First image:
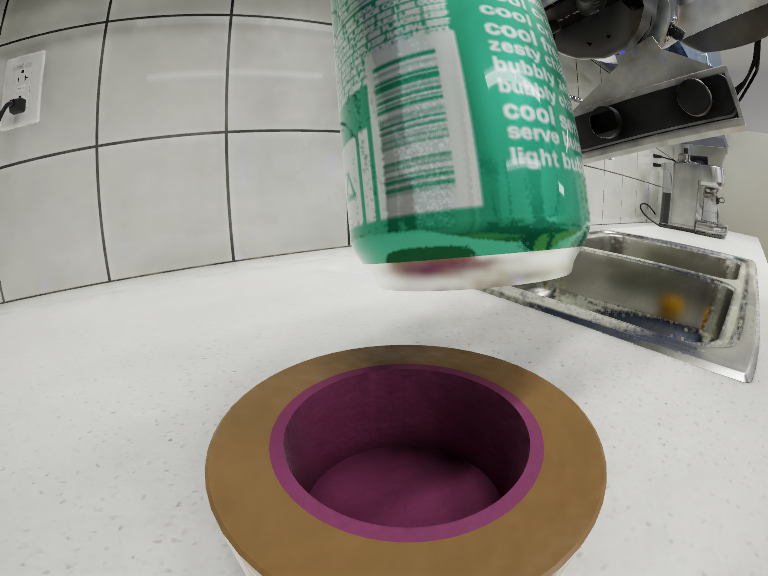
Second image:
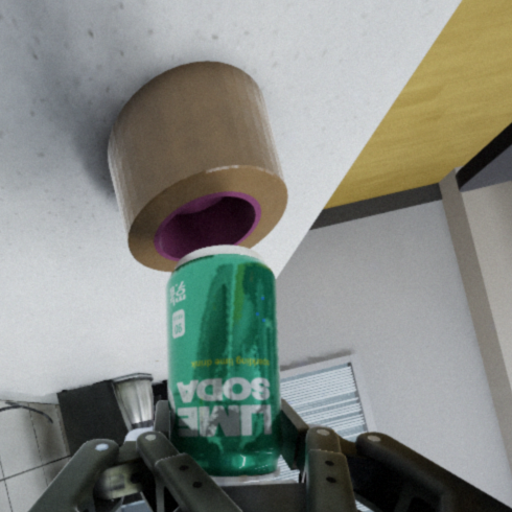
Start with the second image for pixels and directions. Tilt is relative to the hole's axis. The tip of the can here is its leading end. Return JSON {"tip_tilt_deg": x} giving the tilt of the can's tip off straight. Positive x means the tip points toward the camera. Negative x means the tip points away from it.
{"tip_tilt_deg": -3.8}
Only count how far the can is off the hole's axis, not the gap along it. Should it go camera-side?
No.
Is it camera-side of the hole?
Yes.
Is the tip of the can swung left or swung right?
It's swung right.
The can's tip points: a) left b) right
b
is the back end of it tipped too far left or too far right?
left
